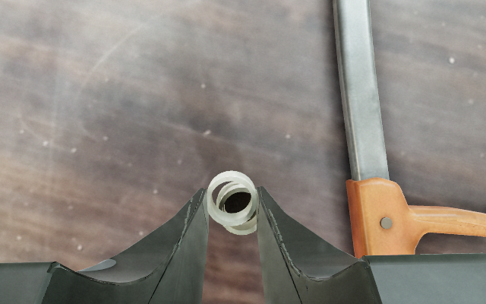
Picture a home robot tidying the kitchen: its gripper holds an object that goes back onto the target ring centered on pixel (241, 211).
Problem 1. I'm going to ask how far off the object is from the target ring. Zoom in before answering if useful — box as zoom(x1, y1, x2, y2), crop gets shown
zoom(170, 130, 310, 270)
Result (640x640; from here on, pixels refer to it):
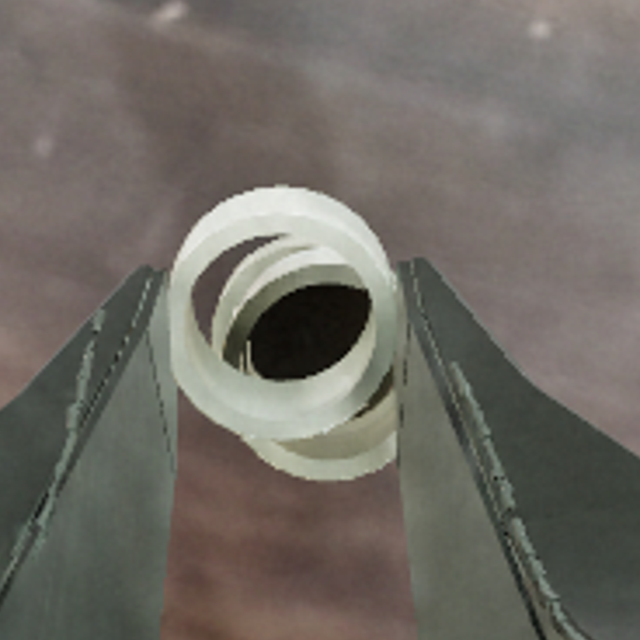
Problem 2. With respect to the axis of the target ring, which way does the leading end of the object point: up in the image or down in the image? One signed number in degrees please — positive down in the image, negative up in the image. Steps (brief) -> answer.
Leading end at x=281, y=295
10 mm back along its center line: x=279, y=326
If it were straight, that would be at x=281, y=307
The difference has a component of 19.4 px down in the image
At about 11.26 px/mm, that's 19.4 / 11.26 = 1.7 mm
Its rear end leans asin(1.7 / 10) = 10° that way, so its leading end points up in the image
Answer: -10
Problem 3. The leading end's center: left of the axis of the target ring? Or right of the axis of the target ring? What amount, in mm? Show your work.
Leading end at x=281, y=295, target ring at x=328, y=371
Gap along the axis ≈ 2.6 mm
Pushed straight on, it lands at x=282, y=292
Its miss has a component of 46.8 px left
Scale that way ≈ 10.35 px/mm
Offset = 46.8 / 10.35 = 4.5 mm
Answer: Left, 4.5 mm
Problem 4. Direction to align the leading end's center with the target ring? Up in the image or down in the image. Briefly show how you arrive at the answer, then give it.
Leading end at x=281, y=295, target ring at x=328, y=371
Gap along the axis ≈ 2.6 mm
Pushed straight on, it lands at x=282, y=292
Its miss has a component of 79.9 px up in the image
Scale that way ≈ 10.36 px/mm
Offset = 79.9 / 10.36 = 7.7 mm
Answer: Down
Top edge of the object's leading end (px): x=281, y=186
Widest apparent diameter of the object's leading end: 223 px
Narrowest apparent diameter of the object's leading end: 214 px
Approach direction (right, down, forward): [-0.03, 0.01, 1.00]
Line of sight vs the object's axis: 16°
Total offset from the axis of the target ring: 8.9 mm
